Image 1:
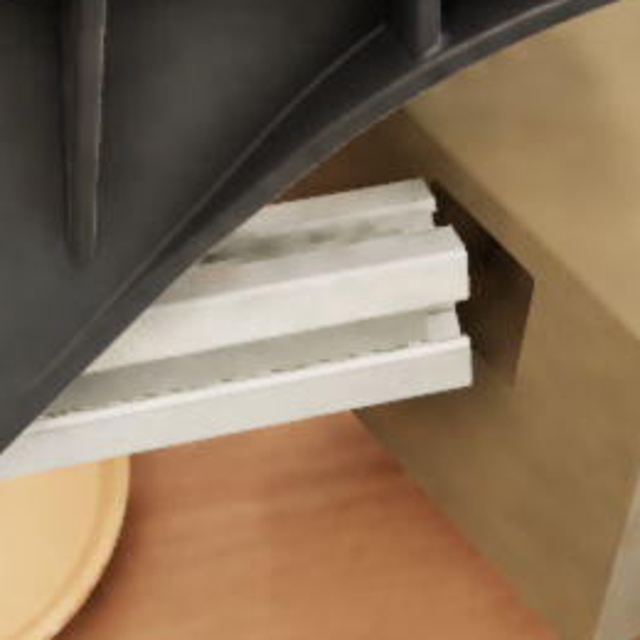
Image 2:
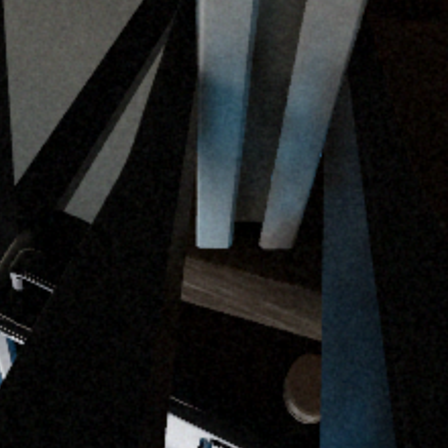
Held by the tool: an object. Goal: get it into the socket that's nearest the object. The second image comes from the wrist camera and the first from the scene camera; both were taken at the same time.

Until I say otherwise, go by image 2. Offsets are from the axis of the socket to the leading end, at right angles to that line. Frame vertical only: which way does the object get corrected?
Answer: Toward the top

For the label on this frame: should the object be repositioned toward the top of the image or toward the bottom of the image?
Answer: Top

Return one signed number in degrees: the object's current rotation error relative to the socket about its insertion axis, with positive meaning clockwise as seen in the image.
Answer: -18

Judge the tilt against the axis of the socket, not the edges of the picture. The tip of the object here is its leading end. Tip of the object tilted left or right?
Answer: Left

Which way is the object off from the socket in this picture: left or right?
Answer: left
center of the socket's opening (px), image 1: (472, 283)
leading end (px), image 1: (445, 280)
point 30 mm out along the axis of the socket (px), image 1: (292, 372)
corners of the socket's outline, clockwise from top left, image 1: (431, 175), (535, 278), (512, 390), (413, 288)
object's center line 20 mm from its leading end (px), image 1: (299, 308)
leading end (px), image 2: (246, 195)
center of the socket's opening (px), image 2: (263, 186)
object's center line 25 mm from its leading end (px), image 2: (253, 147)
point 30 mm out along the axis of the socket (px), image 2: (221, 125)
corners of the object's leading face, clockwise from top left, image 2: (202, 146), (293, 148), (295, 249), (195, 247)
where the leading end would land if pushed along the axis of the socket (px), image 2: (254, 206)
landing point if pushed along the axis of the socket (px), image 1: (480, 263)
